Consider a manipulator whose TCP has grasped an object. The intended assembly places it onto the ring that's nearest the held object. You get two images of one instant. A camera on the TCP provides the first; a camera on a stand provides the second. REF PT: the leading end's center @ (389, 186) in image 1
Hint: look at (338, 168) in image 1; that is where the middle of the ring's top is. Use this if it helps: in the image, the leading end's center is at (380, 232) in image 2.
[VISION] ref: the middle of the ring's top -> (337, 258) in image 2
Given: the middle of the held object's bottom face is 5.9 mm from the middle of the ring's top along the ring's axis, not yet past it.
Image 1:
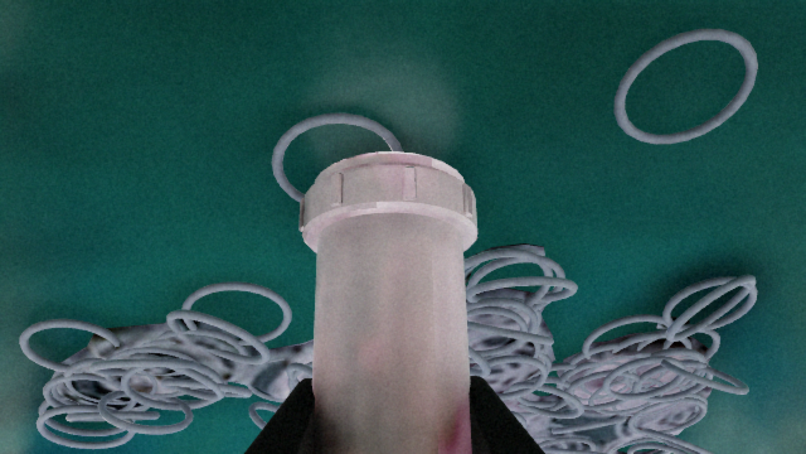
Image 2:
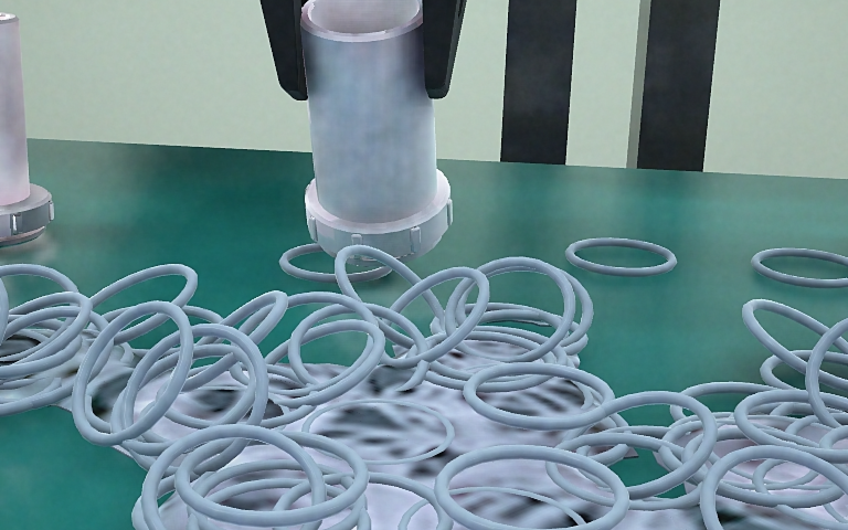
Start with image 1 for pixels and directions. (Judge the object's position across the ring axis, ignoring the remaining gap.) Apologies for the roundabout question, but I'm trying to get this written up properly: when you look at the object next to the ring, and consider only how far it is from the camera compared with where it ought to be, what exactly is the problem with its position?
It's too close to the camera
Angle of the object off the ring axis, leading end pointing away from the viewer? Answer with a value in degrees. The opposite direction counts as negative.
-19
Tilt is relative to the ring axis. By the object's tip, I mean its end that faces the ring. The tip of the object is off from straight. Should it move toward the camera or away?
away
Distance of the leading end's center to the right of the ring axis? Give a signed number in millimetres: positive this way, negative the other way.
9.0
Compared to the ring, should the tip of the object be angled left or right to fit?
Left.
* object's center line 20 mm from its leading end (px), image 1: (390, 295)
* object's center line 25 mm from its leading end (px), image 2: (372, 127)
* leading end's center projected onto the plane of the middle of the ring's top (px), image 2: (379, 259)
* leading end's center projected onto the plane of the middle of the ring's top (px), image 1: (387, 163)
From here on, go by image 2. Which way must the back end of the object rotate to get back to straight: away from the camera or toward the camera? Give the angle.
Away from the camera, 18°
